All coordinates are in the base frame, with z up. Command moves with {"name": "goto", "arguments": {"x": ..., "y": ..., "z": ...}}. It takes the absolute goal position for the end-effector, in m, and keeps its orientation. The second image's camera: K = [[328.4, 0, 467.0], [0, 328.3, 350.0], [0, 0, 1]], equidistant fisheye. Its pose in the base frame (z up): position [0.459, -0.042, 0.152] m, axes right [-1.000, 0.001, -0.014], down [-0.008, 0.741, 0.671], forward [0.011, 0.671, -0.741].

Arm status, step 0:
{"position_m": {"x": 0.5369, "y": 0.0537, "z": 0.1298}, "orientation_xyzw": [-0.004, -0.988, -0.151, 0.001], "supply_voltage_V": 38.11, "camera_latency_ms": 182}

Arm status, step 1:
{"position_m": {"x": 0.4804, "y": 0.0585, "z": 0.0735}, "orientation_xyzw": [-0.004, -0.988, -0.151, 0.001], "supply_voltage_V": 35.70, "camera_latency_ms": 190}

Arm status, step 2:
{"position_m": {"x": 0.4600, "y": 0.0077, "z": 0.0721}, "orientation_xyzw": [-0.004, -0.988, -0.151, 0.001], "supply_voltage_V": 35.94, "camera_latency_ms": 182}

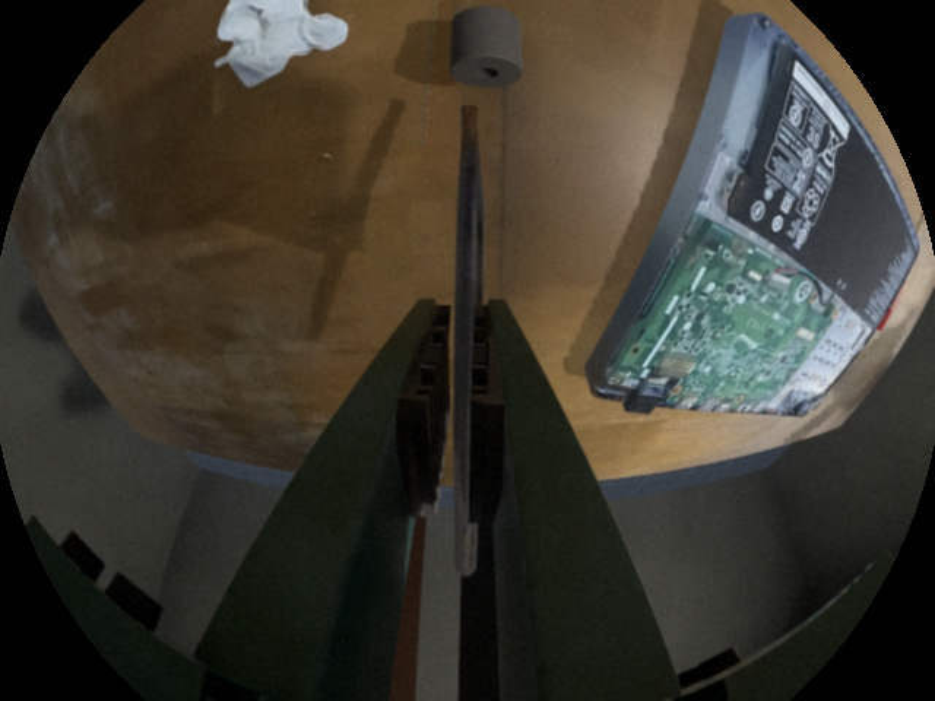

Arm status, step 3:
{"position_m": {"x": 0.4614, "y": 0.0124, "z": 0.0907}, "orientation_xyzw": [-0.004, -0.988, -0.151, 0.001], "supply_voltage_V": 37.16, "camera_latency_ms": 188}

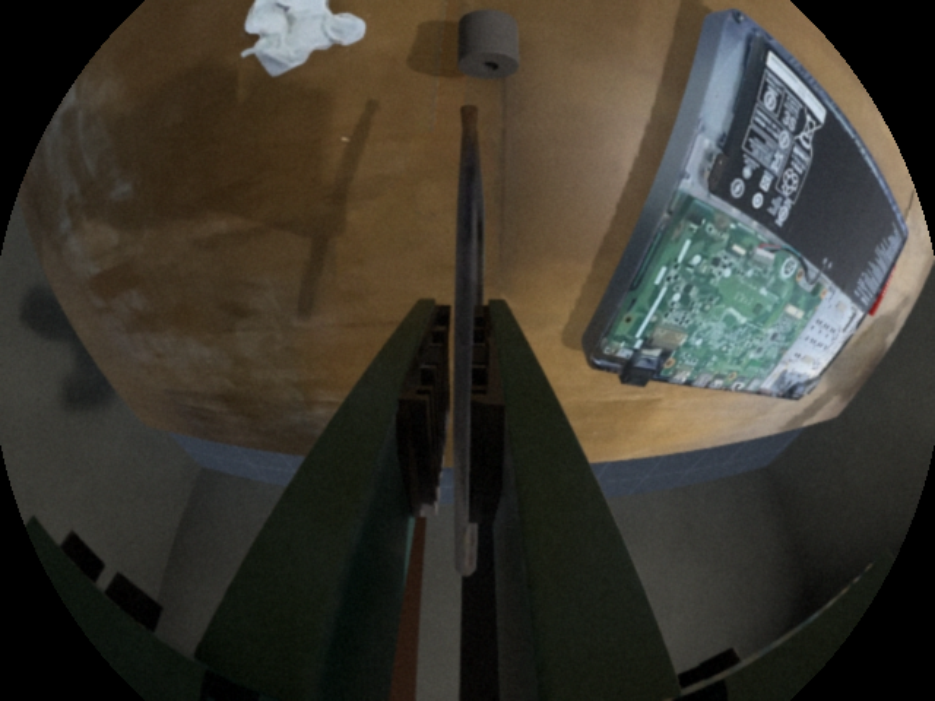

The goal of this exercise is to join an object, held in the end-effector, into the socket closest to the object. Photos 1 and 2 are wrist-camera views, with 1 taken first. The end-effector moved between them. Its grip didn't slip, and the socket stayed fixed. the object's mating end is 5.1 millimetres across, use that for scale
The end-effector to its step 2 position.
{"name": "goto", "arguments": {"x": 0.4600, "y": 0.0077, "z": 0.0721}}

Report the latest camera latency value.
188 ms
